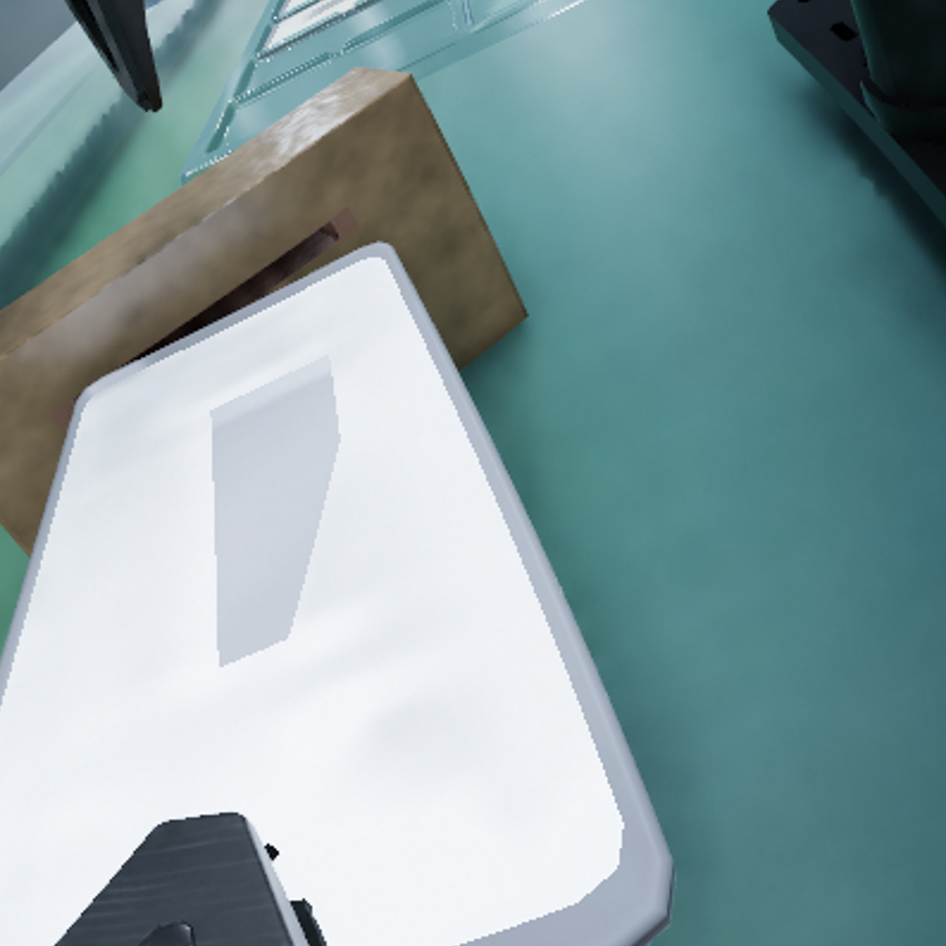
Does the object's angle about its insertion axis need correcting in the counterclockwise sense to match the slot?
Yes.
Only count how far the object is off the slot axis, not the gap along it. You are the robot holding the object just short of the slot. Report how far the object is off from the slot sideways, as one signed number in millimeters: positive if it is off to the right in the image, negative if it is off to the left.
-1.3 mm
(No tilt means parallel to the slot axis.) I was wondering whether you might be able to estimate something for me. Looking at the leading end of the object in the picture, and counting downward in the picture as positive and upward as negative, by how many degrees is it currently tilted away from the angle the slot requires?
-6°
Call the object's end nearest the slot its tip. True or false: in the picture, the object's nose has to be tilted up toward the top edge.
False
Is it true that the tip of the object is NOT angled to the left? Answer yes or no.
yes
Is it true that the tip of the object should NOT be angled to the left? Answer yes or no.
no
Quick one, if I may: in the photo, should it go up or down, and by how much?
Down, 8.3 mm
